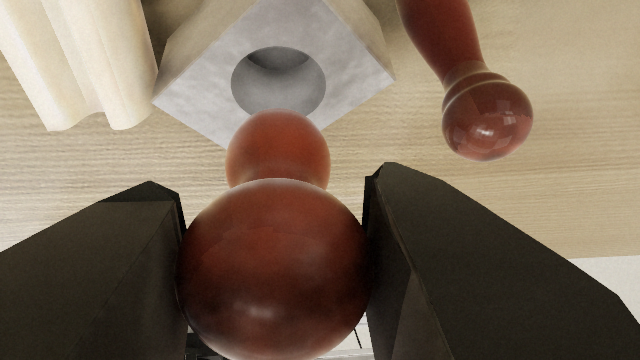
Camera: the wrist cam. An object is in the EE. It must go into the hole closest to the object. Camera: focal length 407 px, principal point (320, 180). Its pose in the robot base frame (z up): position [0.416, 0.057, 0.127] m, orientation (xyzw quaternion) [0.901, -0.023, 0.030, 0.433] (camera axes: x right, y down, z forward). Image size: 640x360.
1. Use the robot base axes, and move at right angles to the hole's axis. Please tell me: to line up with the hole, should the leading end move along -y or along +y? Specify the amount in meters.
0.0001 m -y
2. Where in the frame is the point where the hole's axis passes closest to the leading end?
(279, 153)
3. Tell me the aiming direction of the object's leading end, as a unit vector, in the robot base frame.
[-0.03, -0.44, -0.90]
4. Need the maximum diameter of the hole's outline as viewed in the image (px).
96
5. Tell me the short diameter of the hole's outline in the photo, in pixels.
76
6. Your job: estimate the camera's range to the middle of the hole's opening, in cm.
12.0 cm
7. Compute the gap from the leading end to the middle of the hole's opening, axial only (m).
0.0253
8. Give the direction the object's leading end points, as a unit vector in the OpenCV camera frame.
[-0.08, -0.43, 0.90]
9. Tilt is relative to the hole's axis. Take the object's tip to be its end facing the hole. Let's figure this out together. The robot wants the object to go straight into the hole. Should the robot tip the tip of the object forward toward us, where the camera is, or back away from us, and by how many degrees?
Forward toward us, 26 degrees.
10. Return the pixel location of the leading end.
(278, 152)
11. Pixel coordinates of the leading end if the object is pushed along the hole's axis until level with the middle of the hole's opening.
(277, 87)
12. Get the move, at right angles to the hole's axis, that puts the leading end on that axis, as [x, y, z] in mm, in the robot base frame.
[0.3, -0.1, 0.0]
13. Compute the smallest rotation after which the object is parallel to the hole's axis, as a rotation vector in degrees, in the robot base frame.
[26, -2, 0]
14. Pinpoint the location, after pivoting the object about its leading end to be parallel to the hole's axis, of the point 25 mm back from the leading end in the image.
(280, 240)
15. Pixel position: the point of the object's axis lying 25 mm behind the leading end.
(278, 200)
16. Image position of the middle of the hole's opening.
(278, 87)
